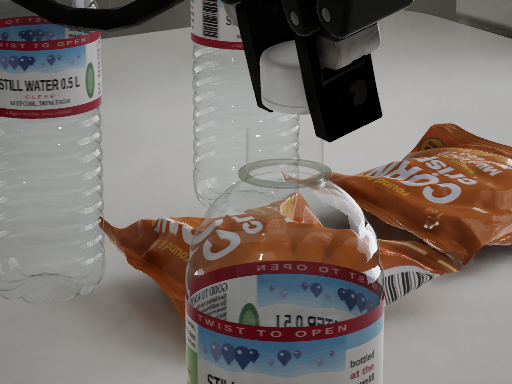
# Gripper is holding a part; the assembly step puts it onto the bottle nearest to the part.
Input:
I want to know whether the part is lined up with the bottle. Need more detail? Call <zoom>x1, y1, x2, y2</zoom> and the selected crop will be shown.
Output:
<zoom>190, 0, 430, 240</zoom>
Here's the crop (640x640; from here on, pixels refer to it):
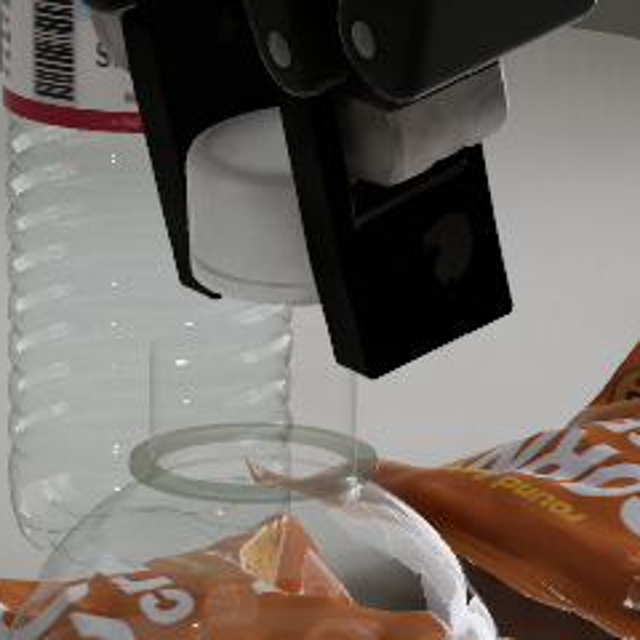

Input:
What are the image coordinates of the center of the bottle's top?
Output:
[253, 454]

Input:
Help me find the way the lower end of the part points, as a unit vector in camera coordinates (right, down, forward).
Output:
[0.07, 0.91, 0.41]

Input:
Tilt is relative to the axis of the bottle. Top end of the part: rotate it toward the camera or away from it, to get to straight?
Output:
Away

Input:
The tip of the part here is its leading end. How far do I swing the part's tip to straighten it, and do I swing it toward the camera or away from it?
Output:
7°, toward the camera

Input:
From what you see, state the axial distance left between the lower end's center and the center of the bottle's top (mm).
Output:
22.8

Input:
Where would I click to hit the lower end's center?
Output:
[311, 259]

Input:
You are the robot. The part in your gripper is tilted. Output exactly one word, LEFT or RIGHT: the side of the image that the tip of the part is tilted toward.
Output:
RIGHT

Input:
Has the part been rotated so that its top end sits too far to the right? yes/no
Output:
no

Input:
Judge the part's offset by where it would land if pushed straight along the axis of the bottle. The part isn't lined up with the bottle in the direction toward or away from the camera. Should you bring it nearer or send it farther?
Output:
Nearer

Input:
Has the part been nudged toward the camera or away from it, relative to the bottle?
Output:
Away from it

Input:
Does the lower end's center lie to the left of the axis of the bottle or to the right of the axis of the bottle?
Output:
Right

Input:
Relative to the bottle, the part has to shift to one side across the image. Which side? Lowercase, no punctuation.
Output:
left

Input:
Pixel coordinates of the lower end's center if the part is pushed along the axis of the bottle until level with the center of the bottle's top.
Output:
[310, 444]

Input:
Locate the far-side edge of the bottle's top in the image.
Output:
[254, 419]
